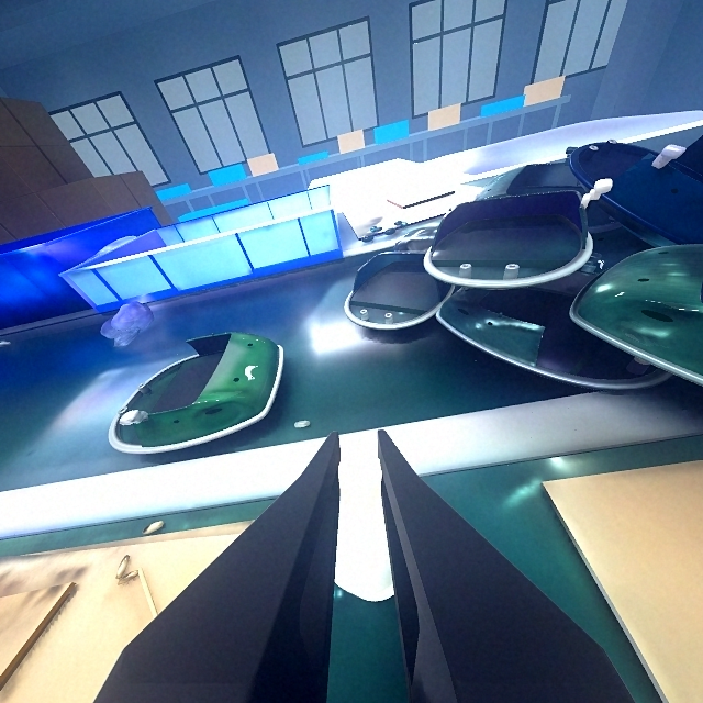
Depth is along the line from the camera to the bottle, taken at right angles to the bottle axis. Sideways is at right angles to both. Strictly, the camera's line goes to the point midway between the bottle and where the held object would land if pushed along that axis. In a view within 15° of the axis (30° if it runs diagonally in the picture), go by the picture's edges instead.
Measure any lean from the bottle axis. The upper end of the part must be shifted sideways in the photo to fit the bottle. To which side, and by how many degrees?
Left, 9°
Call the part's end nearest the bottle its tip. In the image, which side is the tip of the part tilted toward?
Left
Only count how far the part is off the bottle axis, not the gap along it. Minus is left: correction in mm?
-6.6 mm
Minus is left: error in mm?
6.6 mm
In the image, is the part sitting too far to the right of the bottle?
Yes
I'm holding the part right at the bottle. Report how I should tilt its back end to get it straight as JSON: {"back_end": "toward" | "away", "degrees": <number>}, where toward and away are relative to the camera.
{"back_end": "toward", "degrees": 2}
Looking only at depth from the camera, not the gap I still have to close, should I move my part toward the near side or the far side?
Toward the near side.
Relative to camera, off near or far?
Far
